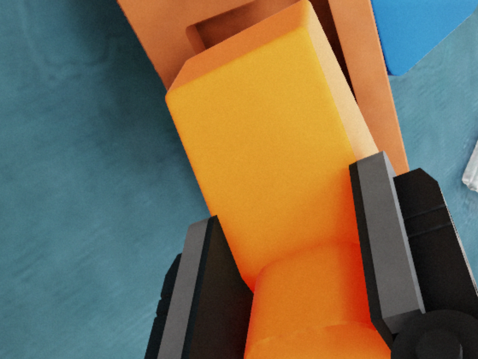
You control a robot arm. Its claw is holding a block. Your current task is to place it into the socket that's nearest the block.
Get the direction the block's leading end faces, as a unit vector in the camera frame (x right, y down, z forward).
[0.11, -0.61, 0.78]

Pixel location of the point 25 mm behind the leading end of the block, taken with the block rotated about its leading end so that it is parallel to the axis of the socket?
(308, 209)

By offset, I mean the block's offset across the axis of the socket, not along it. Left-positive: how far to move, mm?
2.2 mm

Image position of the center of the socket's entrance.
(294, 118)

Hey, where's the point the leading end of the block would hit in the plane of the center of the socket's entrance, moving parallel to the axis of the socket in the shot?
(302, 117)

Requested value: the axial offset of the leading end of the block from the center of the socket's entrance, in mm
12.7

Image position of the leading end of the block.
(304, 143)

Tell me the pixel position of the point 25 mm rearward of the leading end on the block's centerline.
(299, 203)

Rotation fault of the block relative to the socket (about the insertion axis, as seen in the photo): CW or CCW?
CCW

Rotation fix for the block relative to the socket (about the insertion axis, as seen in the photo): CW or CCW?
CW

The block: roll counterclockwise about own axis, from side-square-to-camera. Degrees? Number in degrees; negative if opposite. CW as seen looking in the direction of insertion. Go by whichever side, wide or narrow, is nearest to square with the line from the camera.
29

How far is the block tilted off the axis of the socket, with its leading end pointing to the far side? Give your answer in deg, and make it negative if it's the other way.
4

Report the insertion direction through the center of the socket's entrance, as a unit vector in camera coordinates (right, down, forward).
[0.02, -0.66, 0.75]

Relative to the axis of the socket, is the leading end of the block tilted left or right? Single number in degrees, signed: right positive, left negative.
4
